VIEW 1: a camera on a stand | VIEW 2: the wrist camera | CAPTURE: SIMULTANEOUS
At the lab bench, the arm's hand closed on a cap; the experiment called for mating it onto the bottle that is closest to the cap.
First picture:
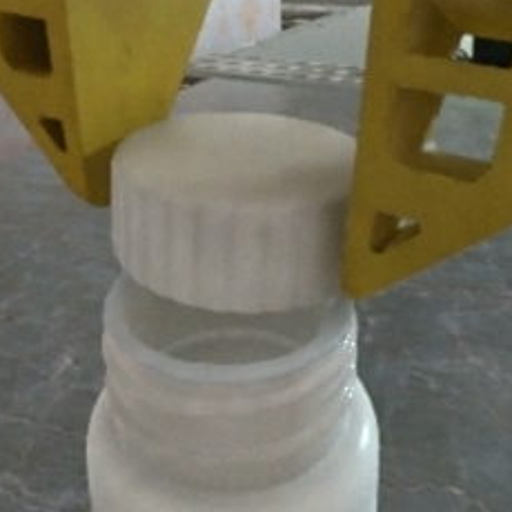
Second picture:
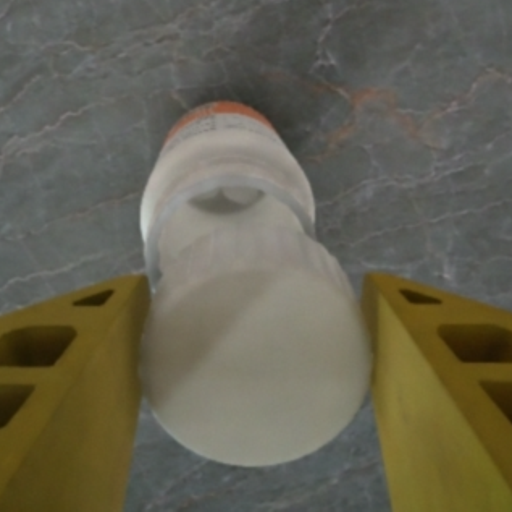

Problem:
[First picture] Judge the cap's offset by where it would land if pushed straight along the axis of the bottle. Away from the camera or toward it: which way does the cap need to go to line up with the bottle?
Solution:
toward
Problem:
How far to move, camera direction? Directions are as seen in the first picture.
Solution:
12 mm toward the camera.
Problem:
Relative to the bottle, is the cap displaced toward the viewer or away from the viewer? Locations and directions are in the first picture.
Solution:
Away from the viewer
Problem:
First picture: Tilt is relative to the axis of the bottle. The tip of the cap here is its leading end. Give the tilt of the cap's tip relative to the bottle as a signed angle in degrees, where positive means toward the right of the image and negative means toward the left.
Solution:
-2.8°
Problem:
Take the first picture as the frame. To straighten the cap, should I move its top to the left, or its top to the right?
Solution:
Top to the left
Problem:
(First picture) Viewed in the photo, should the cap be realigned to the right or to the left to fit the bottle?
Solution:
Left
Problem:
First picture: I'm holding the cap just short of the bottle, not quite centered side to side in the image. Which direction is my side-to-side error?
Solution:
Rightward.
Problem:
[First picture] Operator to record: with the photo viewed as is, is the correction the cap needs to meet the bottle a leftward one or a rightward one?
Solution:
Leftward
